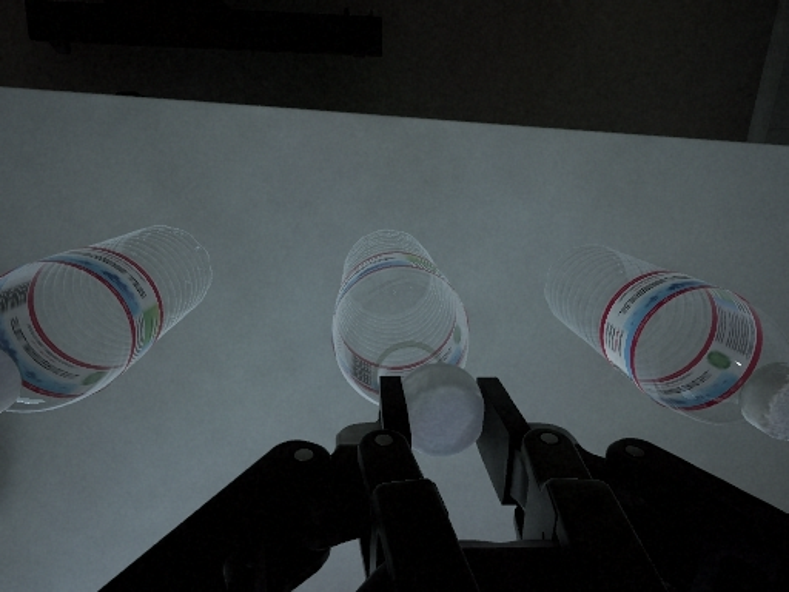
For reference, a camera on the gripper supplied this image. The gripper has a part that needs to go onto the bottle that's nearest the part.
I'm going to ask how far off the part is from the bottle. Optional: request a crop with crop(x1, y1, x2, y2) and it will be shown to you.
crop(350, 330, 520, 500)
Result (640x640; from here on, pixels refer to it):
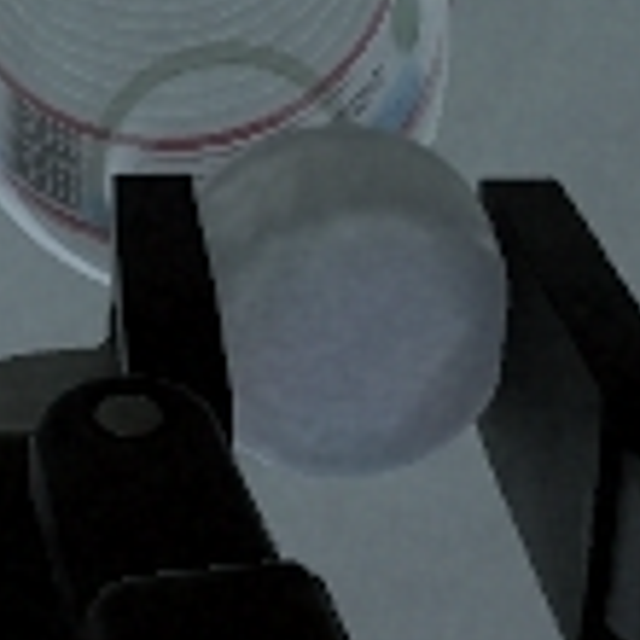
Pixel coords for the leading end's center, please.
[331, 269]
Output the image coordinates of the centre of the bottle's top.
[235, 222]
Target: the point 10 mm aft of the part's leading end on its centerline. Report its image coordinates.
[348, 331]
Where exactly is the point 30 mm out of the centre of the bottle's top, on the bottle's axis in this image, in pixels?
[270, 390]
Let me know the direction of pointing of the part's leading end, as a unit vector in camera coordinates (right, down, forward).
[-0.05, -0.30, 0.95]
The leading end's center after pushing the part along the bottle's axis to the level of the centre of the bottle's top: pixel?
[309, 197]
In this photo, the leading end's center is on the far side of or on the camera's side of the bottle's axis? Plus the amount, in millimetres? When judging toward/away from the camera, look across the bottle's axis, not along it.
0.6 mm to the camera's side
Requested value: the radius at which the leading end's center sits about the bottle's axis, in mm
7.4
